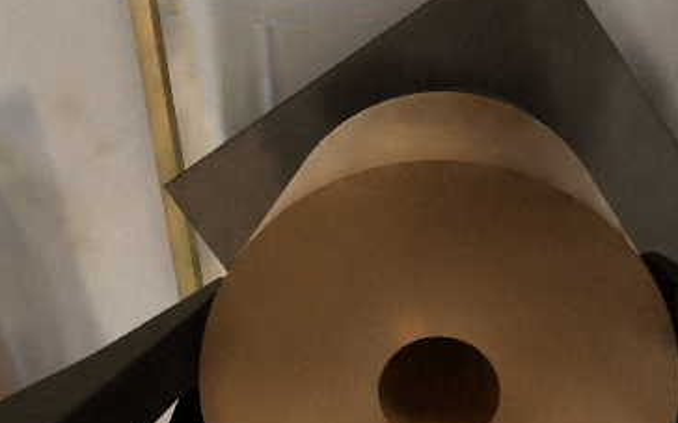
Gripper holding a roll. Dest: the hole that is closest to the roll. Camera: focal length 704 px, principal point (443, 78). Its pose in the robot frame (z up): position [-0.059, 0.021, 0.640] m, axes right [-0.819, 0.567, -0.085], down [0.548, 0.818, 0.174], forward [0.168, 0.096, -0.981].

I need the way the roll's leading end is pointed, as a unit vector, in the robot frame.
[0.06, -0.04, -1.00]
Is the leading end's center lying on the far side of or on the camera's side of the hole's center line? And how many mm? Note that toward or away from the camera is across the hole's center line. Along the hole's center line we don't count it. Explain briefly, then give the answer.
Leading end at (442, 251), hole at (447, 227)
Gap along the axis ≈ 22.6 mm
Pushed straight in, it lands at (450, 212)
Its miss has a component of 15.0 px towards the camera
Scale that way ≈ 3.94 px/mm
Offset = 15.0 / 3.94 = 3.8 mm
So: camera's side, 3.8 mm
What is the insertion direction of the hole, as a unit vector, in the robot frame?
[0.00, 0.00, -1.00]
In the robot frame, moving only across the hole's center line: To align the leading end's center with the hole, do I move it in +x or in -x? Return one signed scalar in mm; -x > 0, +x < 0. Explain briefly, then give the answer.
Move right ≈ 0.0 mm, along [-0.70, 0.71, 0.00]
Move away from the camera ≈ 3.8 mm, along [0.71, 0.70, 0.00]
x: 0.0 × -0.7 + 3.8 × 0.71 = 2.7 mm
So: -2.7
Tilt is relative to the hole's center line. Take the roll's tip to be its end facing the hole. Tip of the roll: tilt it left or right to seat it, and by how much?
Right by 4°
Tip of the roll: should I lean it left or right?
Right.
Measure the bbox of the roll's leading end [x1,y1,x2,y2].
[278, 90, 607, 400]
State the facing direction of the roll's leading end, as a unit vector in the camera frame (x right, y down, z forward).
[0.01, -0.17, 0.98]
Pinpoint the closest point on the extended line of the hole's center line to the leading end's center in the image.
(439, 268)
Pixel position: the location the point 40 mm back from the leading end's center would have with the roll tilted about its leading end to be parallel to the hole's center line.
(420, 361)
